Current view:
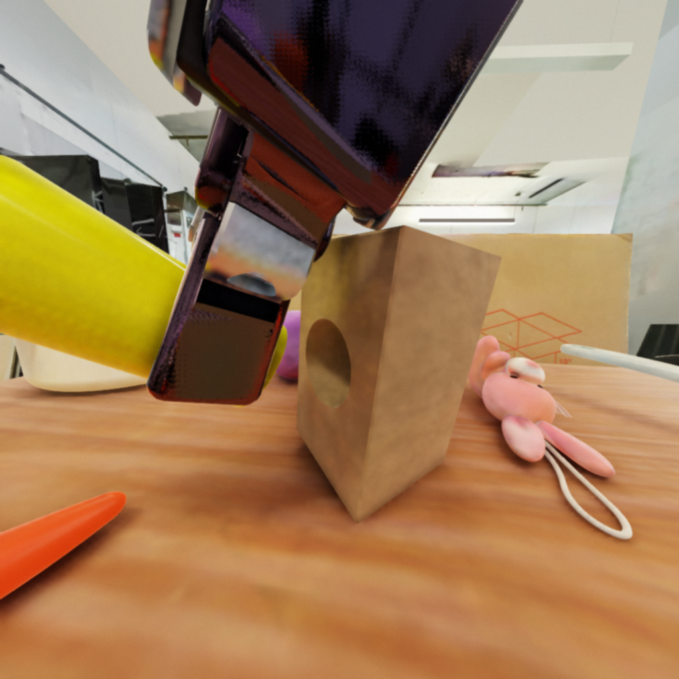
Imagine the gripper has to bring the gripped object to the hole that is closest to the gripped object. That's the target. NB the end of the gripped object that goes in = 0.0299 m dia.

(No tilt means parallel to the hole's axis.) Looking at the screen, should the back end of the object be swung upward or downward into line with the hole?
downward
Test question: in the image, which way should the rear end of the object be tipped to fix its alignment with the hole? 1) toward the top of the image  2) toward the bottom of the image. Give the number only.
2
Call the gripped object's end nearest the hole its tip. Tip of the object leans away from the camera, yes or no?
Yes
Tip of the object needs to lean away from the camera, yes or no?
No
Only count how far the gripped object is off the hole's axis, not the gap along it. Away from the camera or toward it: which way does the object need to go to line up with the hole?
toward
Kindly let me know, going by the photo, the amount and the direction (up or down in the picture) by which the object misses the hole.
Up, 3.2 mm
